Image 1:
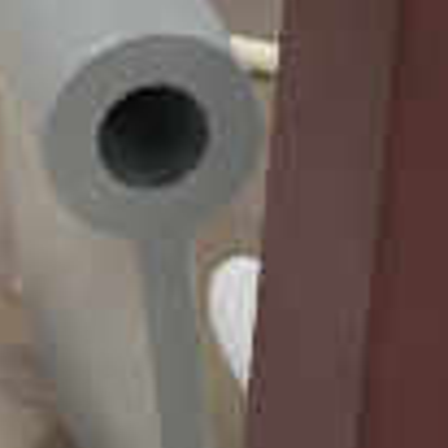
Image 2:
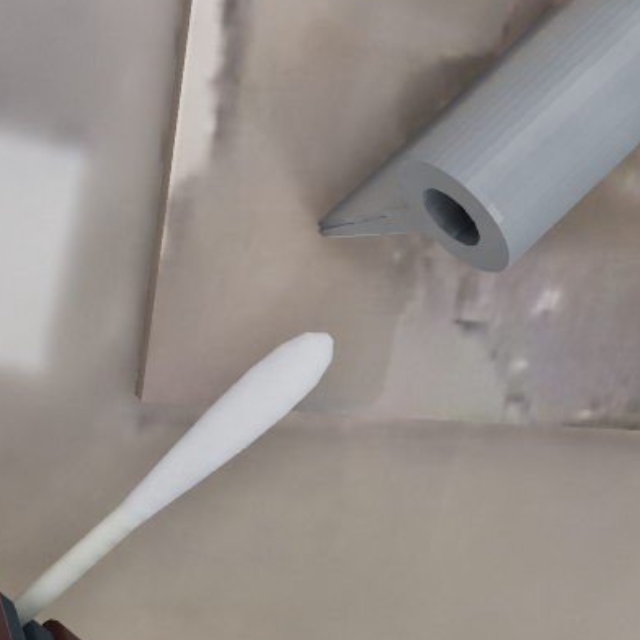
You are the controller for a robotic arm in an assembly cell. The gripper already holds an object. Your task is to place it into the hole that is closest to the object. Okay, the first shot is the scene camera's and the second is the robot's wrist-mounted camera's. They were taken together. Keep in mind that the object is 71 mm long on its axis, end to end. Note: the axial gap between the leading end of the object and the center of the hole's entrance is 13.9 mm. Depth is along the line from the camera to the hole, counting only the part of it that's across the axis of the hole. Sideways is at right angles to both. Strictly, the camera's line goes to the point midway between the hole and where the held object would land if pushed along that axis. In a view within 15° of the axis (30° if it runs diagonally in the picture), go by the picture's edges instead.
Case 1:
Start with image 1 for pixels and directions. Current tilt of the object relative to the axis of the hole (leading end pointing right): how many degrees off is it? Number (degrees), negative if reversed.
1
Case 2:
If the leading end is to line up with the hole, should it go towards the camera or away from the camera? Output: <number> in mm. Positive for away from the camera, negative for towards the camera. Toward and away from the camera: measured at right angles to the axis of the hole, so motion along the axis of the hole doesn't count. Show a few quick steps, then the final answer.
Image 1: leading end at (234, 273), hole at (153, 137)
Image 2: leading end at (329, 337), hole at (450, 217)
Let g be the gap along the axis, d the offset away from image 1's camera, and s the offset to the right in image 1
s ≈ 0.3 mm
In image 1 it looks 8.4 mm out along the axis: 0.47 g + 0.88 d = 8.4
In image 2 it looks 13.6 mm out along the axis: 0.92 g + 0.38 d - 0.02 s = 13.6
Solving: g = 13.9 mm, d = 2.1 mm
Answer: -2.1
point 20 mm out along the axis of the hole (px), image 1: (239, 293)
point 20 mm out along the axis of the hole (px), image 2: (275, 380)
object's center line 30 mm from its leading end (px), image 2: (60, 576)
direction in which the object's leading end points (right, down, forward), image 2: [0.75, -0.66, 0.04]
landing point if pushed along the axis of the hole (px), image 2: (446, 227)
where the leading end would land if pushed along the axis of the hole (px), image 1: (175, 166)
